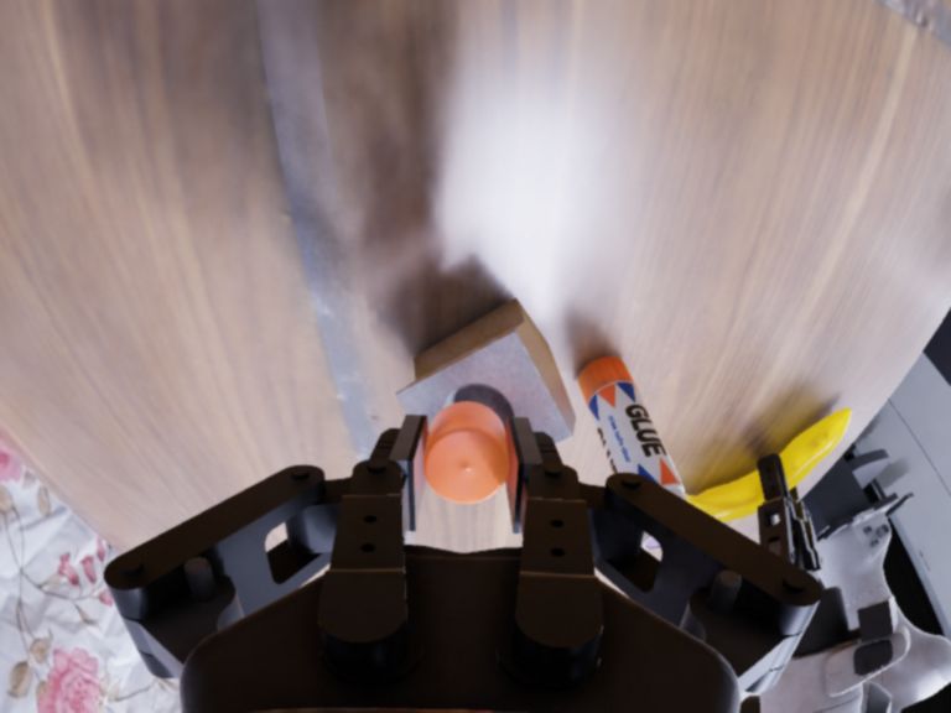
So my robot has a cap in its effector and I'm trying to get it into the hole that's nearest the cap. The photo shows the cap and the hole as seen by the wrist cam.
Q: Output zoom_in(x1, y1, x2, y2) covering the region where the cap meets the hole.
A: zoom_in(390, 340, 530, 480)
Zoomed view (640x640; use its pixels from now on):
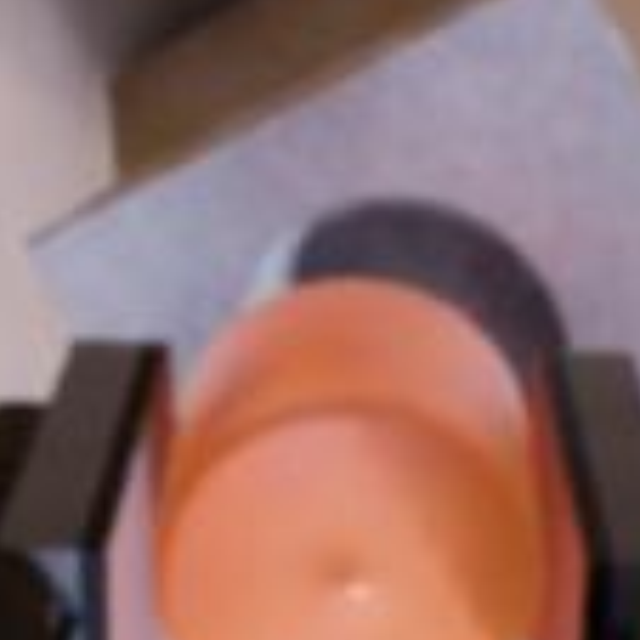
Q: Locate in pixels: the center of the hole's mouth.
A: [401, 361]
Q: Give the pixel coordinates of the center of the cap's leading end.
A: [352, 447]
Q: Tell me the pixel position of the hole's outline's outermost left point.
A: [239, 346]
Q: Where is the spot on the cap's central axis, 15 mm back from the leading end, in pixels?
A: [348, 525]
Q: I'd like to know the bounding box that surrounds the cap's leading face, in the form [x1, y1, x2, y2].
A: [176, 279, 528, 606]
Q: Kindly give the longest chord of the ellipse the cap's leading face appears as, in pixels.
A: 354
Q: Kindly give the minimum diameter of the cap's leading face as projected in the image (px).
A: 326
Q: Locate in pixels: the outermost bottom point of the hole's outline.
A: [401, 517]
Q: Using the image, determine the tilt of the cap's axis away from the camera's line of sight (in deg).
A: 22
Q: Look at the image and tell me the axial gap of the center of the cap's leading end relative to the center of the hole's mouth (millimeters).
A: 14.5
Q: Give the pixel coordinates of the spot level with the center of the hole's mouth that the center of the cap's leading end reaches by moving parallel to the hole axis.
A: [399, 384]
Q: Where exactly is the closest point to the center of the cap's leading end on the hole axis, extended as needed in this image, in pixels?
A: [354, 422]
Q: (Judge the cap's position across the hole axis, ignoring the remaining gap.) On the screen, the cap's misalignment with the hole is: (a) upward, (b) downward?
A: (b) downward
